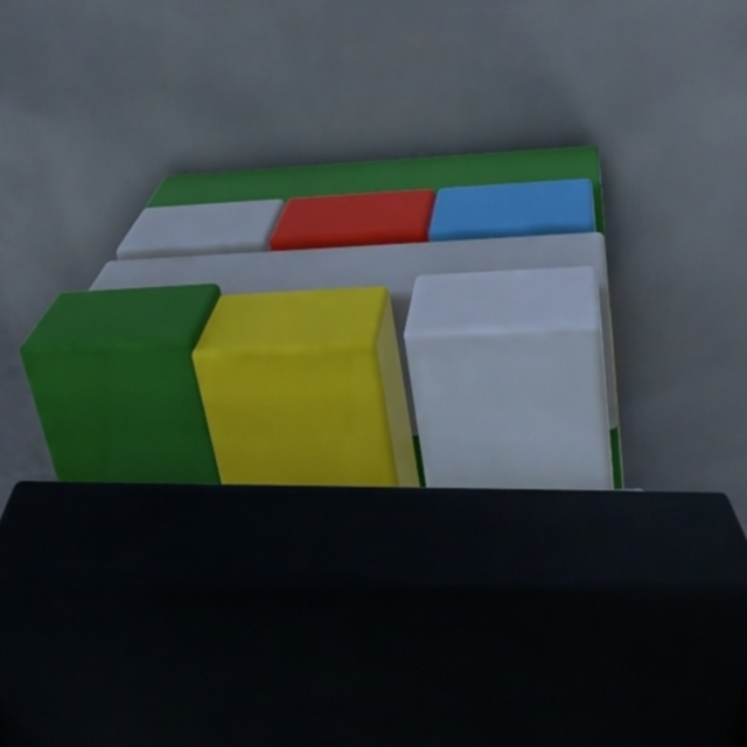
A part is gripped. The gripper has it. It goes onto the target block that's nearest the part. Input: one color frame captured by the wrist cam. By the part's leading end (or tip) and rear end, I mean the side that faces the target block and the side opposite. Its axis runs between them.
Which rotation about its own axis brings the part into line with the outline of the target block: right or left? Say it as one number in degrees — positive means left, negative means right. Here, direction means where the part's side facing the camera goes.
9.6
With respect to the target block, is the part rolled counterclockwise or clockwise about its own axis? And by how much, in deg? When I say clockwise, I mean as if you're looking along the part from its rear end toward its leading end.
clockwise, 9.6°
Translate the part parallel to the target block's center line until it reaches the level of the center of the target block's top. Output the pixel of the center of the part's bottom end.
(399,429)
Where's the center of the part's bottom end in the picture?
(370,575)
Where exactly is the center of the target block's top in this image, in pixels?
(295,423)
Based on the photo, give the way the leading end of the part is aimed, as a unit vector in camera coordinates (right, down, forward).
[-0.02, -0.35, 0.94]
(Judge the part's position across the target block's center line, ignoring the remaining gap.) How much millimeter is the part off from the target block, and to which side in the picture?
8.9 mm to the right
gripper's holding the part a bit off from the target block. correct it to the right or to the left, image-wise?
to the left
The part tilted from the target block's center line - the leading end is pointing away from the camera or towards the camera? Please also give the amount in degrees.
away, 5.3°
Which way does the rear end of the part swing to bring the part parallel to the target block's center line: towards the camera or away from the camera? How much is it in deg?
away, 5.3°
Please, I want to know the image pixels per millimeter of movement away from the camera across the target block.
9.2
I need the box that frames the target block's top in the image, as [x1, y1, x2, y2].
[186, 341, 402, 498]
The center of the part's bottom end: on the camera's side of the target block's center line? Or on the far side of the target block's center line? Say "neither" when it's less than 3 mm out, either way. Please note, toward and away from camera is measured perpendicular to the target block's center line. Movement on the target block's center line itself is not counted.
neither
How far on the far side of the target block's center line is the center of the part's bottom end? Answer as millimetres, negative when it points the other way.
-2.2
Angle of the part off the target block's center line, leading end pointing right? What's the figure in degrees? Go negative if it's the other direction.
-7.6
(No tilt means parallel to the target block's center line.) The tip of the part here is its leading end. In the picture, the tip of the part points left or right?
left
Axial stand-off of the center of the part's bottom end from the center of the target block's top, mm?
17.7 mm
